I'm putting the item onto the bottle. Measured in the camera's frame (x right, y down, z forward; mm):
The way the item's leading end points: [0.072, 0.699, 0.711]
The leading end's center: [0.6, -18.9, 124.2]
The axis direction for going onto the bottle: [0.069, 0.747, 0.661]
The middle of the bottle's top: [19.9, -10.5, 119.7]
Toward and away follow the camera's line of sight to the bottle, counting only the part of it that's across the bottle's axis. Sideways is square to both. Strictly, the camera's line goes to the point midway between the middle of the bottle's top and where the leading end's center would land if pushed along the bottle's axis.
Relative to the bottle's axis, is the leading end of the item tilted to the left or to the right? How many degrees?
0.1° left
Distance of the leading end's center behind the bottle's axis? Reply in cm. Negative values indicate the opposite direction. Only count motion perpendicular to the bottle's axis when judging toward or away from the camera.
0.8
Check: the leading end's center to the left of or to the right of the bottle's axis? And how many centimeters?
2.0 cm left
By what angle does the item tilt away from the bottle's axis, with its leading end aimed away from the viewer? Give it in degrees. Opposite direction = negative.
4.0
